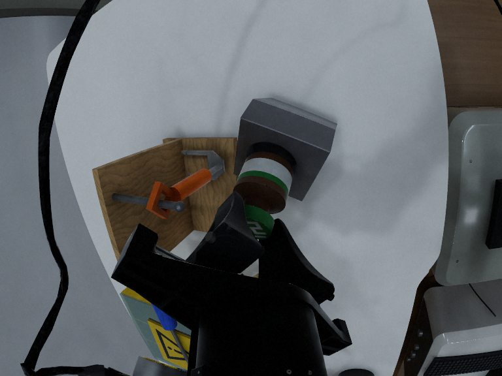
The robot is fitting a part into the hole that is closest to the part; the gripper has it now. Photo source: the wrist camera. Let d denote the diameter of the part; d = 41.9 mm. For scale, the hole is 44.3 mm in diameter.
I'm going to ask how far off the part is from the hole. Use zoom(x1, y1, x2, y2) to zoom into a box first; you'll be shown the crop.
zoom(210, 120, 330, 240)
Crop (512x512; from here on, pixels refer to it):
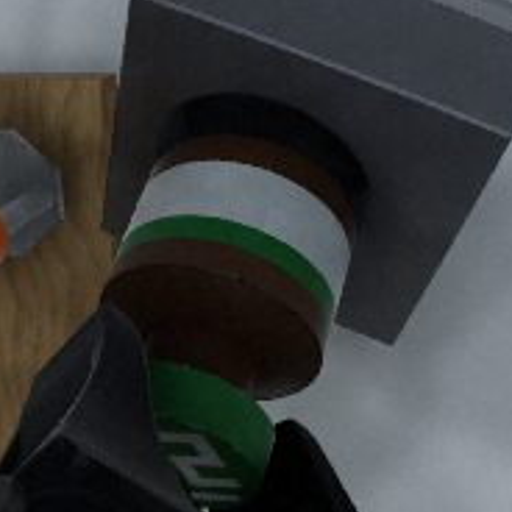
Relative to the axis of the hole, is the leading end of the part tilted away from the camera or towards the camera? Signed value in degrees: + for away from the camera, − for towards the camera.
1
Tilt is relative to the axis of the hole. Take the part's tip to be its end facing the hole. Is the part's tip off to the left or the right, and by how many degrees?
The left, 4°
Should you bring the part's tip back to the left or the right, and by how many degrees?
The right, 4°
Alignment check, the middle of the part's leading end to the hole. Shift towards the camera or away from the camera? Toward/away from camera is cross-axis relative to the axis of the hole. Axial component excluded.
Towards
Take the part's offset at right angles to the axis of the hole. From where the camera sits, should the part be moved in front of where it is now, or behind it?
in front
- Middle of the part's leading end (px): (253, 206)
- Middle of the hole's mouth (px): (261, 177)
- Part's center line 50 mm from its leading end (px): (179, 423)
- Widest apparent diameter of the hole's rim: 227 px
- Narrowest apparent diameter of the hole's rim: 143 px
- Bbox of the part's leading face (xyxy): [152, 130, 355, 272]
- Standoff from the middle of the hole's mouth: 4.1 mm
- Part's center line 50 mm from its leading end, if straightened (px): (159, 417)
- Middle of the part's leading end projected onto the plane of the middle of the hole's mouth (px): (259, 191)
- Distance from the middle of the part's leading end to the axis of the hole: 4.2 mm
